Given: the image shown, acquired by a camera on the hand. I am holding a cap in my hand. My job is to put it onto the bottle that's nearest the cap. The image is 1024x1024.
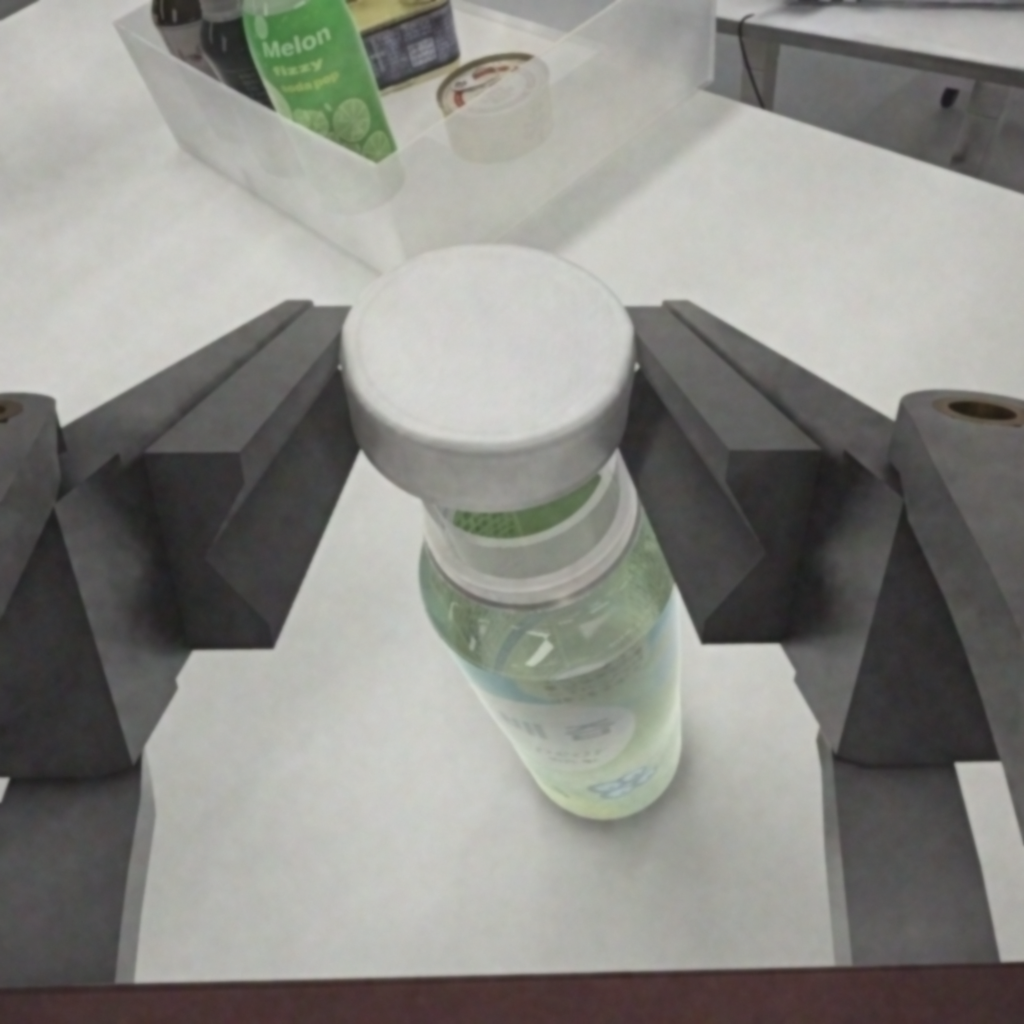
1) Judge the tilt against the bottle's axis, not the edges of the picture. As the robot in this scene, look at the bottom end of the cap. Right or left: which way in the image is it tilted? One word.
left

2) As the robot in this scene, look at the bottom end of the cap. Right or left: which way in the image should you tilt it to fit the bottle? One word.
right

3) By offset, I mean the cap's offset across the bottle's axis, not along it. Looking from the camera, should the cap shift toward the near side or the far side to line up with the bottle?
Far side

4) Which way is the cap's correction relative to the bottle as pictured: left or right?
Right

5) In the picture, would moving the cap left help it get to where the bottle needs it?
No
